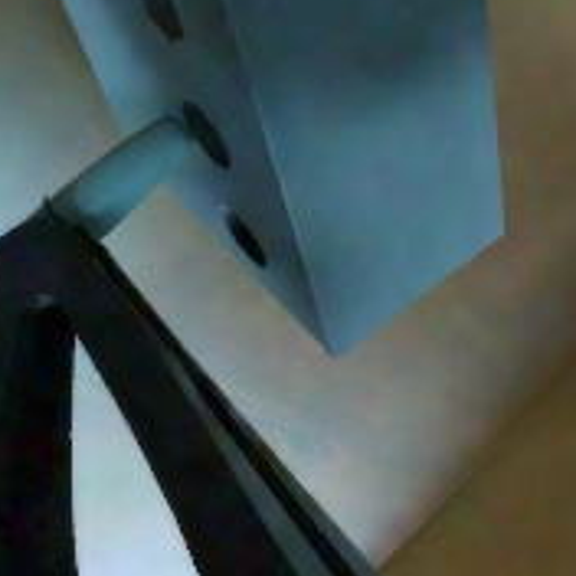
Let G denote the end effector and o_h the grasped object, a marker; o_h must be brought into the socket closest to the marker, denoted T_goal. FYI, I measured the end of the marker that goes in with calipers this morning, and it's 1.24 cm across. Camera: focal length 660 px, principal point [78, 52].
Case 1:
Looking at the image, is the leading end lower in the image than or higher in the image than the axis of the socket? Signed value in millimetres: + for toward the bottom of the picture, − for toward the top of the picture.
-3.5
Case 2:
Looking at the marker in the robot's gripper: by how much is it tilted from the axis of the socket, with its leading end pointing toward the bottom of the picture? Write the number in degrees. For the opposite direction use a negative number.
-8
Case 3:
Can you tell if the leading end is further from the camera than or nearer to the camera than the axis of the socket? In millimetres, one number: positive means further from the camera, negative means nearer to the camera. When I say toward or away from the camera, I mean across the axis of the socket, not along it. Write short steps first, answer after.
Leading end at [182, 127], socket at [205, 134]
Gap along the axis ≈ 2.8 mm
Pushed straight in, it lands at [194, 119]
Its miss has a component of 0.6 px further from the camera
Scale that way ≈ 1.47 px/mm
Offset = 0.6 / 1.47 = 0.4 mm
Answer: +0.4
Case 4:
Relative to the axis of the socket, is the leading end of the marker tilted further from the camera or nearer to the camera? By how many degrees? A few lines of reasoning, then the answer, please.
If it were straight, the marker would be seen about 75° from end-on
It's seen about 89° from end-on
Its tail end leans 89 - 75 = 14° further from the camera, so its leading end points nearer to the camera
Answer: 14 deg nearer
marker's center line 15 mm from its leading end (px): [122, 178]
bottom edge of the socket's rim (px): [228, 168]
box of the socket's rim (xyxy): [182, 101, 230, 168]
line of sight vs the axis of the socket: 74 deg
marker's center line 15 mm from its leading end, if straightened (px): [116, 169]
